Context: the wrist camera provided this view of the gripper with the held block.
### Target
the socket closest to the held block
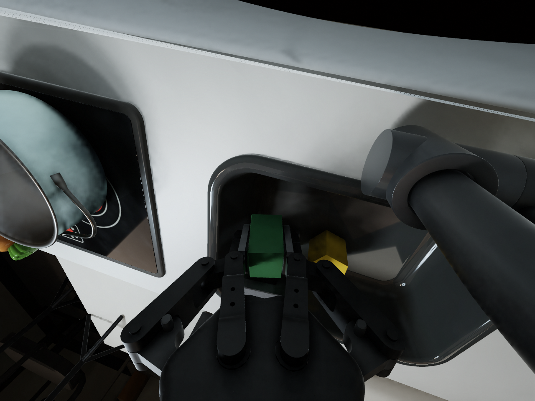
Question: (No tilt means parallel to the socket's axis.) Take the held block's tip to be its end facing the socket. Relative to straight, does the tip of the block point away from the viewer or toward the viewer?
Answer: away
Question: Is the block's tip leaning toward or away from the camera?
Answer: It's leaning away from the camera.
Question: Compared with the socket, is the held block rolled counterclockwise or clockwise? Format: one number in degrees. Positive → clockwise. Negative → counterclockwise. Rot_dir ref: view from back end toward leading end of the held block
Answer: -13
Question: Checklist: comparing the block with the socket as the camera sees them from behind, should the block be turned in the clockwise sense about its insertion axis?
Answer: Yes
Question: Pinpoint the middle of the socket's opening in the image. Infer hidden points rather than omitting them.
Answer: [265, 263]
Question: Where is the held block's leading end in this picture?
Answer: [265, 257]
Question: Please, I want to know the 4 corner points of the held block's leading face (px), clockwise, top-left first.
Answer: [252, 240], [279, 240], [281, 278], [249, 277]
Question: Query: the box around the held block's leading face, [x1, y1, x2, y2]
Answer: [249, 240, 281, 278]
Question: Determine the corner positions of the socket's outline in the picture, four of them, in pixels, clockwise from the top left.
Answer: [256, 246], [284, 251], [276, 285], [243, 278]
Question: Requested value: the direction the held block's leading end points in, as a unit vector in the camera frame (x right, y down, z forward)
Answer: [-0.02, 0.74, 0.67]
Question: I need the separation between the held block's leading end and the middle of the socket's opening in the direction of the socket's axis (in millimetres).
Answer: 10.0
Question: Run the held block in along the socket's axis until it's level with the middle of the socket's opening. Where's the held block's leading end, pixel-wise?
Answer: [265, 265]
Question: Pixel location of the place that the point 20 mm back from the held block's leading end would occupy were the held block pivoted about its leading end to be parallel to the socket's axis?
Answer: [266, 240]
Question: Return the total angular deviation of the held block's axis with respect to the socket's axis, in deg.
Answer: 12
